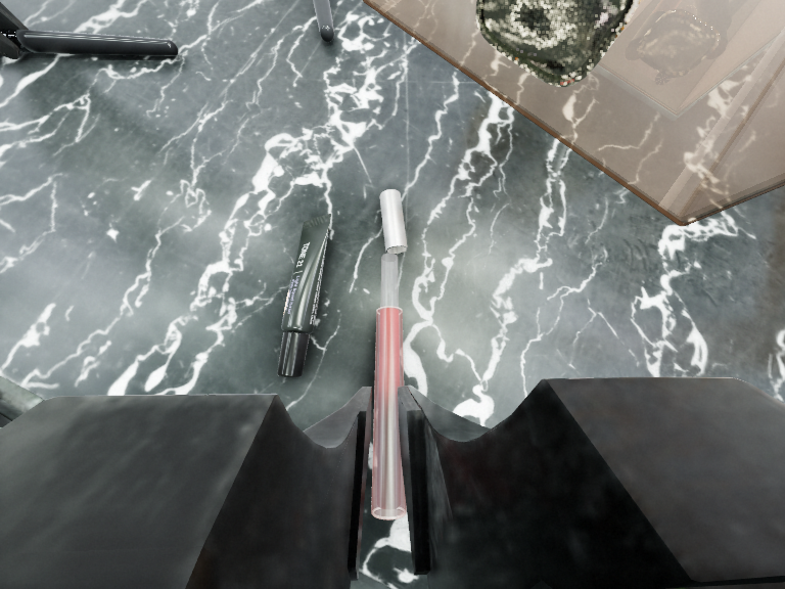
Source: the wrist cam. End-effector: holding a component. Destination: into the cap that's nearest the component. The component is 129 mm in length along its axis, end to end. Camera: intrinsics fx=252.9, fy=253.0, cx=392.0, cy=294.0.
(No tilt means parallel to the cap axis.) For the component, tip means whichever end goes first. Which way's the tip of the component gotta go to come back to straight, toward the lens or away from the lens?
Toward
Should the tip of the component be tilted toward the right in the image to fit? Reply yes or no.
no
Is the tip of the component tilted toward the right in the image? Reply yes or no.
yes
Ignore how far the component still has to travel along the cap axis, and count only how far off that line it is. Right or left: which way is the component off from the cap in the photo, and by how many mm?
Left, 5.0 mm
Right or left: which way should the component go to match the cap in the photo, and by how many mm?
Right, 5.0 mm
